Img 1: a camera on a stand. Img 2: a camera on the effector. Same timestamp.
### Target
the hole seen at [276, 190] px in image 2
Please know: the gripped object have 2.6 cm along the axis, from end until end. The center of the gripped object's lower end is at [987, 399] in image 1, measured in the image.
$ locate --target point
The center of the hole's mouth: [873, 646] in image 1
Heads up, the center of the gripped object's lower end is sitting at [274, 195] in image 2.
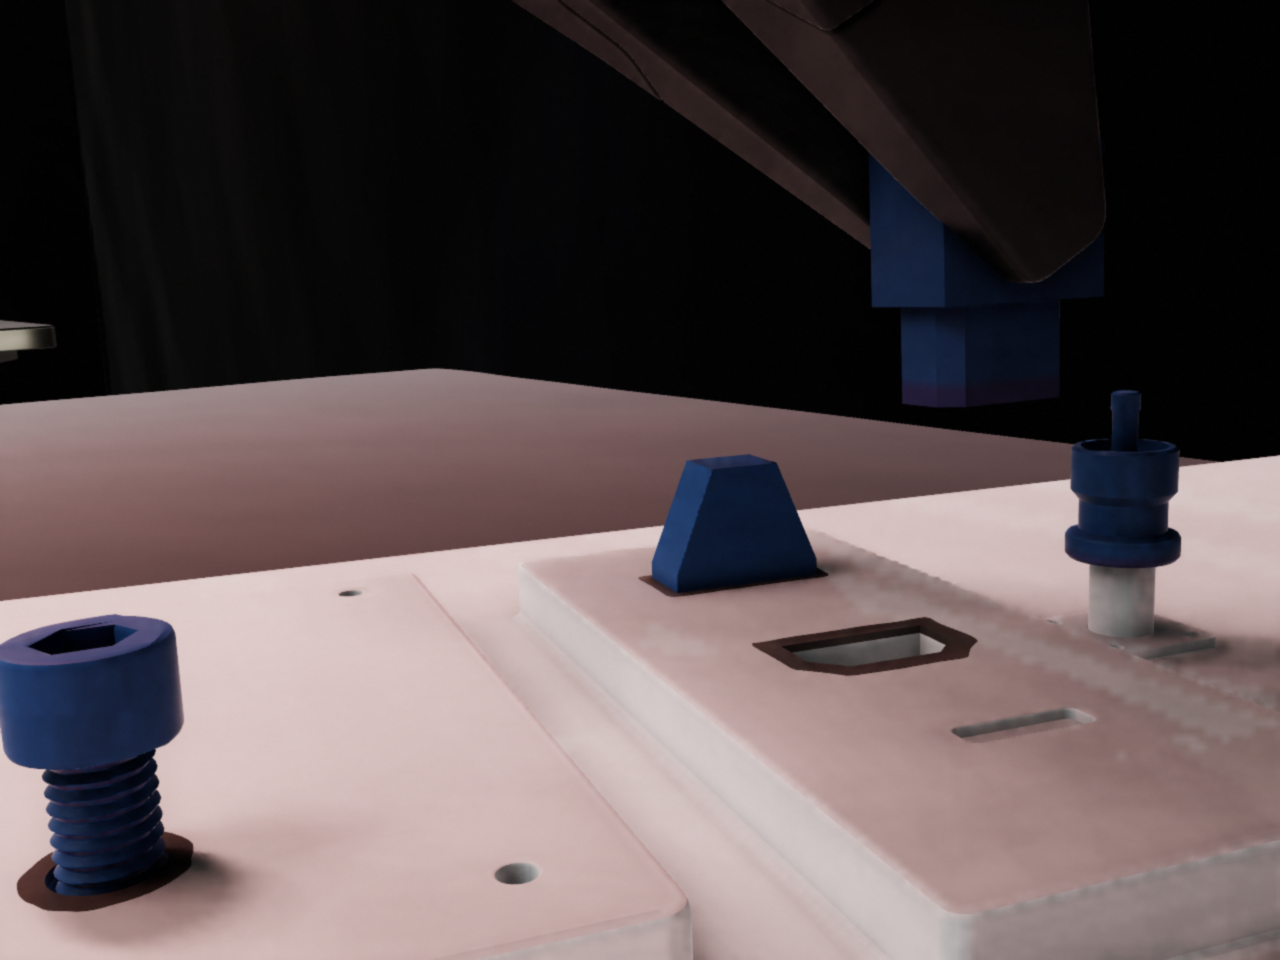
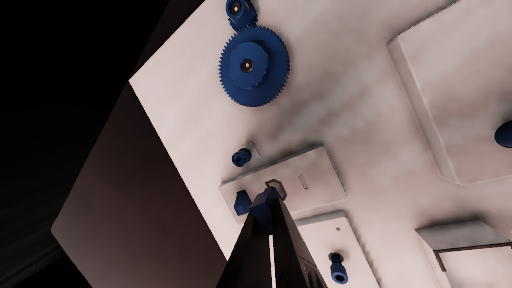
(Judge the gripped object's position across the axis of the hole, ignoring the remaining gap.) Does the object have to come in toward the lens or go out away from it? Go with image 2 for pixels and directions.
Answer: out
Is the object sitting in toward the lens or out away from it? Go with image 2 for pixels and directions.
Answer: in
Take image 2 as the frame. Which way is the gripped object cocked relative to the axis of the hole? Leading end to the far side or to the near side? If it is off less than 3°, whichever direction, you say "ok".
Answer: ok
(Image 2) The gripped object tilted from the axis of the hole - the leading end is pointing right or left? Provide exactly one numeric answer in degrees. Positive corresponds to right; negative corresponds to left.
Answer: 0.9
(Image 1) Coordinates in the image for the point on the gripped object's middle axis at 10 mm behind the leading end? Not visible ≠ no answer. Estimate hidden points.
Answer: [987, 304]
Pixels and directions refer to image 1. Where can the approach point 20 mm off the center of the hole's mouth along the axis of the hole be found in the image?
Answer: [872, 473]
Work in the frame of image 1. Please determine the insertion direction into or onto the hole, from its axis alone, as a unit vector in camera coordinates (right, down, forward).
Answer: [0.04, 0.98, 0.17]
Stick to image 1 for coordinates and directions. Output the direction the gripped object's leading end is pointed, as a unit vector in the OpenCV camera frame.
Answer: [0.05, 0.99, 0.15]
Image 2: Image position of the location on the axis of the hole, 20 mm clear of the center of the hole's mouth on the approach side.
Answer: [272, 202]
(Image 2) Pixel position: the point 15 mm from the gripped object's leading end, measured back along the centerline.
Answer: [270, 208]
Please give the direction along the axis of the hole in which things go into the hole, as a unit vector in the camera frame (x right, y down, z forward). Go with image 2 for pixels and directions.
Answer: [0.30, -0.22, 0.93]
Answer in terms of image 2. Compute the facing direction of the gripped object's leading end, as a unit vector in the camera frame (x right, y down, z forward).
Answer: [0.32, -0.23, 0.92]
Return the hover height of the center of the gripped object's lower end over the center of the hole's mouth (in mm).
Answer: 28.4
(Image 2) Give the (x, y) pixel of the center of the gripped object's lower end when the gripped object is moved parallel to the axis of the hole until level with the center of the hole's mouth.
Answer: [280, 179]
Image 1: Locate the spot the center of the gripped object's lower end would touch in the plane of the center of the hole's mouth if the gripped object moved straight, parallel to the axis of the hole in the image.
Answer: [985, 656]
